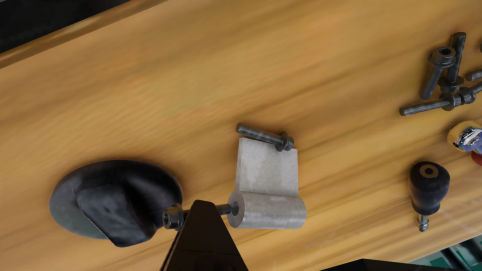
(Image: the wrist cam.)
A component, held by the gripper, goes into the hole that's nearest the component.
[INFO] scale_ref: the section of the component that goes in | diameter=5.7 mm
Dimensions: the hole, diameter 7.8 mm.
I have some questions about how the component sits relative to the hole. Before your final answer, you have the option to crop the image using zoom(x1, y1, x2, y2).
zoom(190, 150, 290, 250)
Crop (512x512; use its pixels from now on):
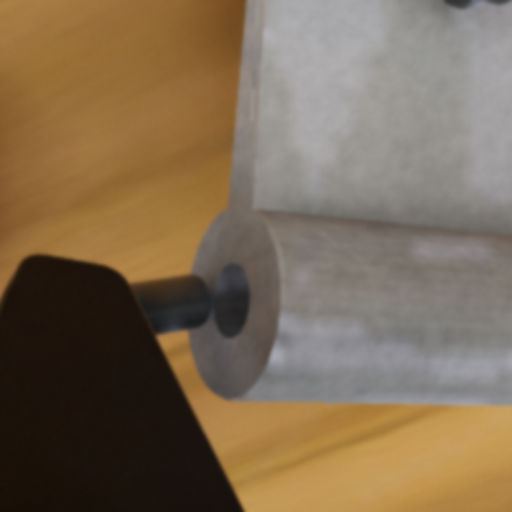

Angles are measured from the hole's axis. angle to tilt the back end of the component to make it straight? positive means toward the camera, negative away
-7°

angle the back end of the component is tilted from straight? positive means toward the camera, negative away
+7°

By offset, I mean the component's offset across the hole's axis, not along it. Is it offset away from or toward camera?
Away

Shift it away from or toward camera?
Toward

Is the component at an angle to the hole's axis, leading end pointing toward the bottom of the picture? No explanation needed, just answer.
No

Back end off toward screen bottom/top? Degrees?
Toward screen bottom, 10°

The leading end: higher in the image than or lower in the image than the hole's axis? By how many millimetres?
Lower, 0.2 mm
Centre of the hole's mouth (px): (231, 300)
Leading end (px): (197, 300)
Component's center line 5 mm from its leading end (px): (159, 306)
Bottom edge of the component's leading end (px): (199, 327)
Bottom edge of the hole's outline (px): (228, 338)
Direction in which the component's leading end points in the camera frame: [0.78, 0.04, 0.62]
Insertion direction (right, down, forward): [0.85, 0.19, 0.48]
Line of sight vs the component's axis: 55 degrees
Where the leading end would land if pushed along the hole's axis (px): (213, 301)
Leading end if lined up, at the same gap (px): (214, 299)
